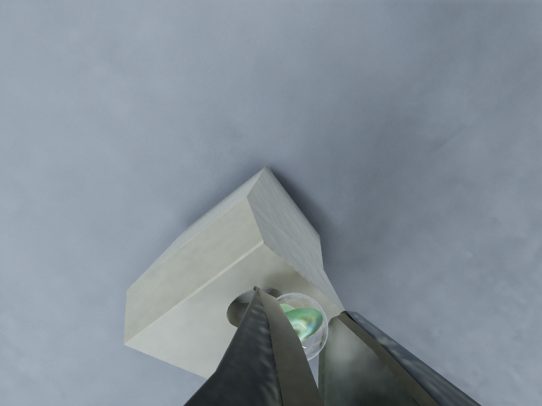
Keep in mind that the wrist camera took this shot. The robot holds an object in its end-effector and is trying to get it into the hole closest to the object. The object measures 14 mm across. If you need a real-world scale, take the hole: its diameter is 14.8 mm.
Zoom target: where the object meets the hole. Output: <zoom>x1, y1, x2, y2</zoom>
<zoom>200, 190, 390, 380</zoom>
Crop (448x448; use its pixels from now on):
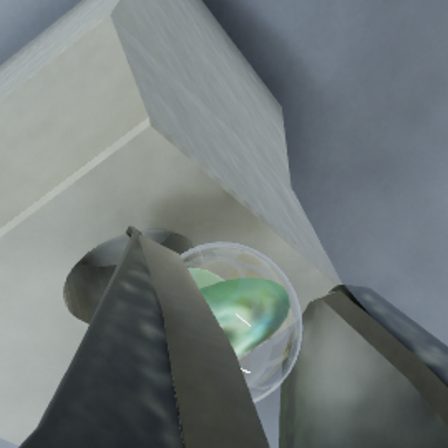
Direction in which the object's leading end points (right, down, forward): [-0.26, -0.62, 0.74]
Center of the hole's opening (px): (134, 280)
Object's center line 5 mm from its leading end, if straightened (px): (216, 301)
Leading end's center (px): (200, 259)

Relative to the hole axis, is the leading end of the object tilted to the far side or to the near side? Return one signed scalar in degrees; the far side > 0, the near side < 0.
-4

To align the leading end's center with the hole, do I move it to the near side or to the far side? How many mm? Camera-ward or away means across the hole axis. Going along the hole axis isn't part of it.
Far side, 5.8 mm

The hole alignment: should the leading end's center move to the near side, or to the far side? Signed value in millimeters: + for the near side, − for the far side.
-5.8
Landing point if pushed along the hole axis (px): (187, 223)
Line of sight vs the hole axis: 53 deg
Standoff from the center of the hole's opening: 4.6 mm
